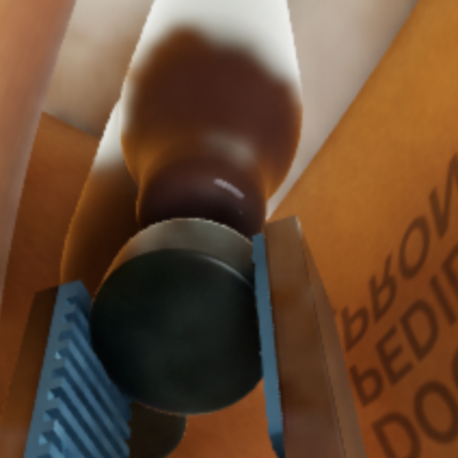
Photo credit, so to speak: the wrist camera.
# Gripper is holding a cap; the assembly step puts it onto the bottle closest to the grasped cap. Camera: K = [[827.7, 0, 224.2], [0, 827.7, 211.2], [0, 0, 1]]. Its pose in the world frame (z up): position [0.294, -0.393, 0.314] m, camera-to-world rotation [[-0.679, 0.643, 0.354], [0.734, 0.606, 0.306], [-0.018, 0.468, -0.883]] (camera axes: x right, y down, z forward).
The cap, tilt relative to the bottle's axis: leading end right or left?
Right

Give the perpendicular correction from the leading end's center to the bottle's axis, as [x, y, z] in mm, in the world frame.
[-2.7, -1.8, 0.0]

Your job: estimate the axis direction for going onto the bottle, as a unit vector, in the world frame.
[0.00, 0.00, -1.00]

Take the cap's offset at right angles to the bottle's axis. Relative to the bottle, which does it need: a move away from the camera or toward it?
toward

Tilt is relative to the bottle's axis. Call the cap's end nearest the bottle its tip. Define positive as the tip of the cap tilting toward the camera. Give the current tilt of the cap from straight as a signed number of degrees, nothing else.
-6

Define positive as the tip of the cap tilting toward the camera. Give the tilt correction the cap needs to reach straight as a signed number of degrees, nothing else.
6

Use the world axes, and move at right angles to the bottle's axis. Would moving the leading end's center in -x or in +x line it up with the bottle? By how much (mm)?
-x, 2.7 mm

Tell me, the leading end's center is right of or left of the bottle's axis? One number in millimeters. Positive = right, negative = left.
-0.2

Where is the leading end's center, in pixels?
(192, 297)

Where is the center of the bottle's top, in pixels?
(199, 234)

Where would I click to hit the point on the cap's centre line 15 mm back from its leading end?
(179, 338)

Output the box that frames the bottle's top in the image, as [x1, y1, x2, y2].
[146, 186, 252, 278]

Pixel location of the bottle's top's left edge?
(146, 229)

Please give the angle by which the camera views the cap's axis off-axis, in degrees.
28 deg

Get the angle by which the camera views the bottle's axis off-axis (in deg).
30 deg

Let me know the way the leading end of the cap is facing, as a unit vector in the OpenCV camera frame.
[0.11, -0.36, 0.93]

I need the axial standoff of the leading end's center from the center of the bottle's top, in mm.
17.8 mm

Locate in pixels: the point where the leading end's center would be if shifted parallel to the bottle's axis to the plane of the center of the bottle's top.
(197, 247)

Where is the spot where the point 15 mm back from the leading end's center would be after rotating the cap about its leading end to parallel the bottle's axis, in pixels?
(188, 347)
